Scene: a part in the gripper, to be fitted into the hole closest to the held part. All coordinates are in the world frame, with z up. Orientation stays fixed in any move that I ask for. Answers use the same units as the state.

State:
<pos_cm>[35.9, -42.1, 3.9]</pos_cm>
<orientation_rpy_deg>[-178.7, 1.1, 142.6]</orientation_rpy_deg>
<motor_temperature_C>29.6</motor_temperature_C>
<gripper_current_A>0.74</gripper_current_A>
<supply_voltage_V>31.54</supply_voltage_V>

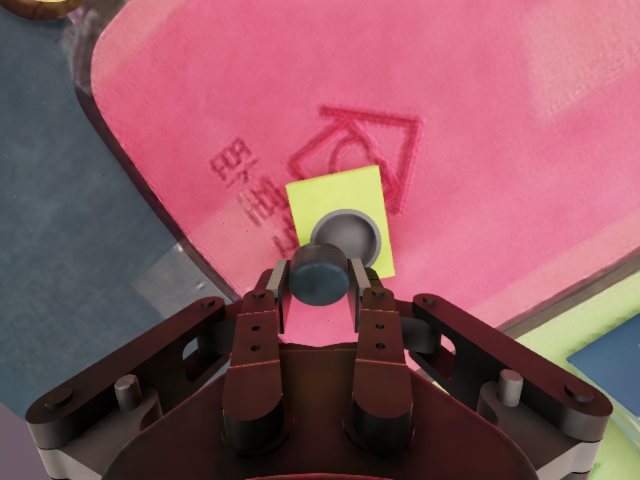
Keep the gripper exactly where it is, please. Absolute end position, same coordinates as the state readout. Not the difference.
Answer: [35.9, -42.1, 3.9]
